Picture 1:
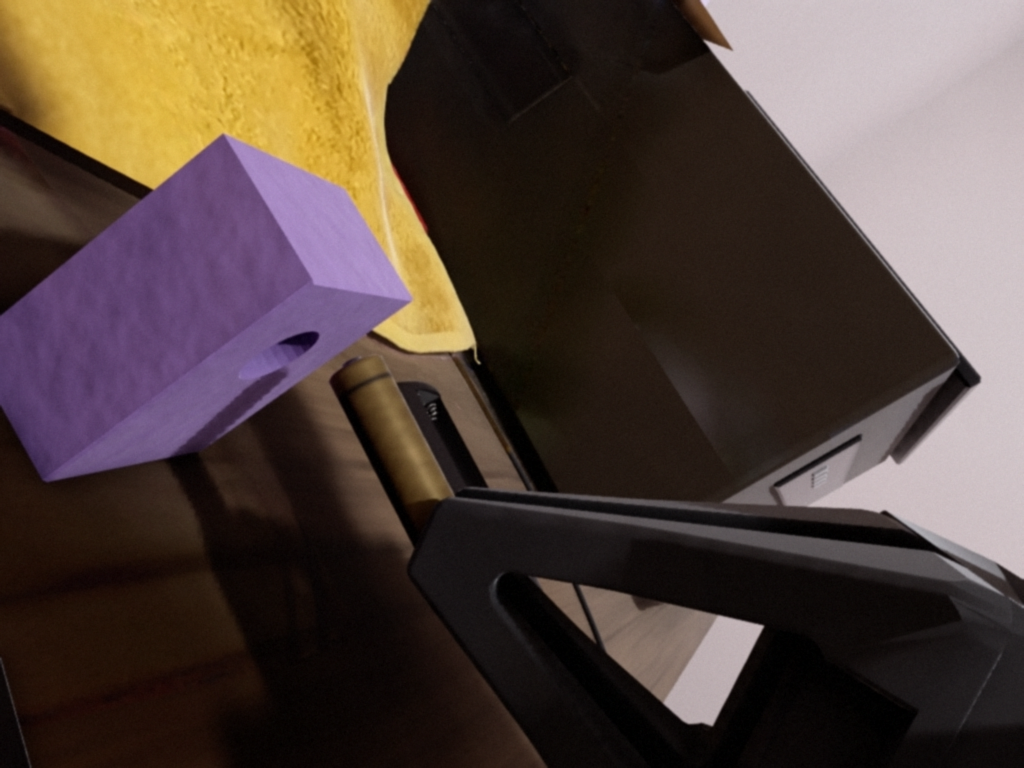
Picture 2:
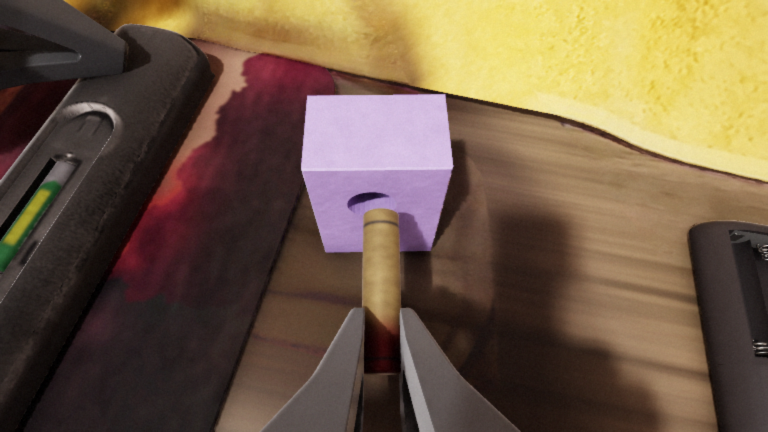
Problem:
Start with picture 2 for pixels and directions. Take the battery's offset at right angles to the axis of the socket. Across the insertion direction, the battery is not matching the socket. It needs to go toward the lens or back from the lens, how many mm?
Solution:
Back from the lens, 9.9 mm.
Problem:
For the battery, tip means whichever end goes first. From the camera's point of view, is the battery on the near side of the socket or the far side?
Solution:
The near side.
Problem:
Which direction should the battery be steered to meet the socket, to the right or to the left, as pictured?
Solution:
It should be steered to the left.
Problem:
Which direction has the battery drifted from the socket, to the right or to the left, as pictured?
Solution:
It has drifted to the right.
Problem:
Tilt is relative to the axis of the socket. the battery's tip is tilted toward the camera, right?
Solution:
yes
